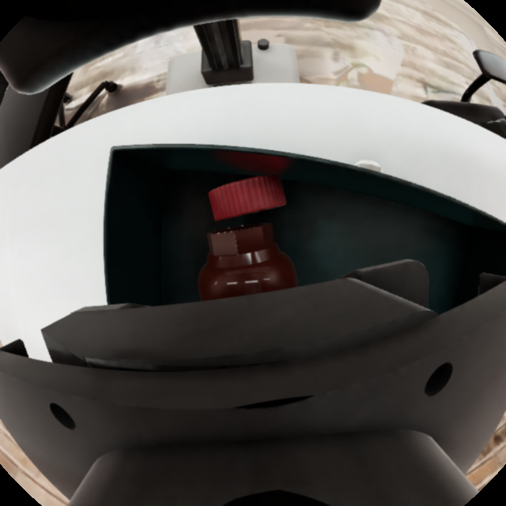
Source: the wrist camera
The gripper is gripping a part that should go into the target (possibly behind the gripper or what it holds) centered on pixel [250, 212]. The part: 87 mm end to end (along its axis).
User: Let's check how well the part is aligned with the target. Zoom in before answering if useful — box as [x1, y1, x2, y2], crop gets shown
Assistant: [150, 180, 310, 340]
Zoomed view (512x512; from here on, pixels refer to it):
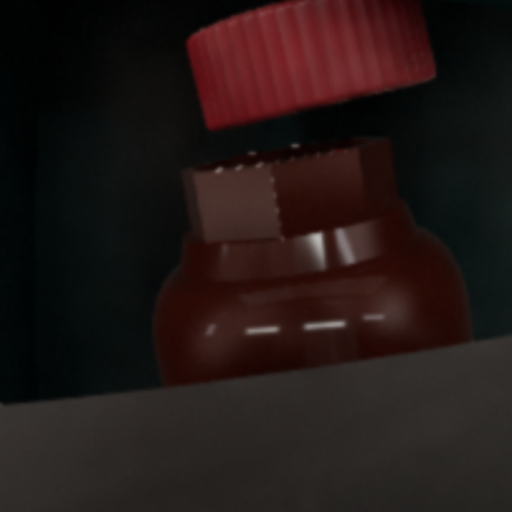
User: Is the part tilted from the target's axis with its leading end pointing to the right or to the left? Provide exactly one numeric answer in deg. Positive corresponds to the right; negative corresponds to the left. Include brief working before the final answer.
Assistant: Leading end at [283, 152]
20 mm back along its center line: [305, 293]
If it were straight, that would be at [317, 291]
The difference has a component of 12.2 px to the left
At about 7.11 px/mm, that's 12.2 / 7.11 = 1.7 mm
Its rear end leans asin(1.7 / 20) = 5° that way, so its leading end points to the right
So: +5
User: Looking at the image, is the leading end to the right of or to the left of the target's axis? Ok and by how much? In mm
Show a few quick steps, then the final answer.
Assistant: Leading end at [283, 152], target at [322, 104]
Gap along the axis ≈ 5.0 mm
Pushed straight in, it lands at [274, 116]
Its miss has a component of 50.0 px to the left
Scale that way ≈ 7.11 px/mm
Offset = 50.0 / 7.11 = 7.0 mm
So: 7.0 mm left
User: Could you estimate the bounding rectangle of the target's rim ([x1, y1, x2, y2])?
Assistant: [222, 81, 423, 129]
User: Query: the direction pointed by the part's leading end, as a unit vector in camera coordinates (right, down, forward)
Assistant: [-0.15, -0.97, -0.18]
